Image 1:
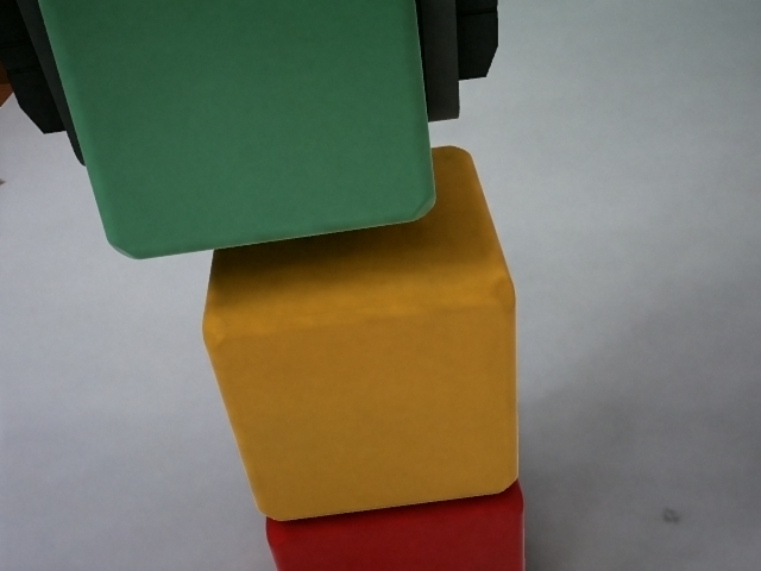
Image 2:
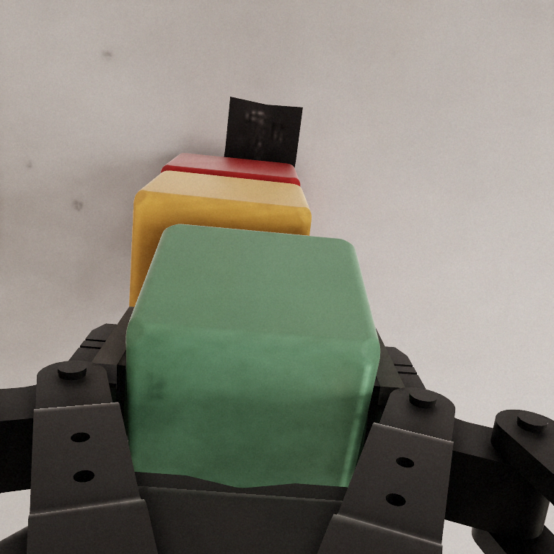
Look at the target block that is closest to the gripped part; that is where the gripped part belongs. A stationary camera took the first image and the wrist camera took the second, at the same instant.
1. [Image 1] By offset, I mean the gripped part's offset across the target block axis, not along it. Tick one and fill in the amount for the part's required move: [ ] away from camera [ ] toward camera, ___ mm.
Toward camera, 5 mm

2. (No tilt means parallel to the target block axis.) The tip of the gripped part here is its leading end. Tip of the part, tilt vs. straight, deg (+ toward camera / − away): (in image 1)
12°

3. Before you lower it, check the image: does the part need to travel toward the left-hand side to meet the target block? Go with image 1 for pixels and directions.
No
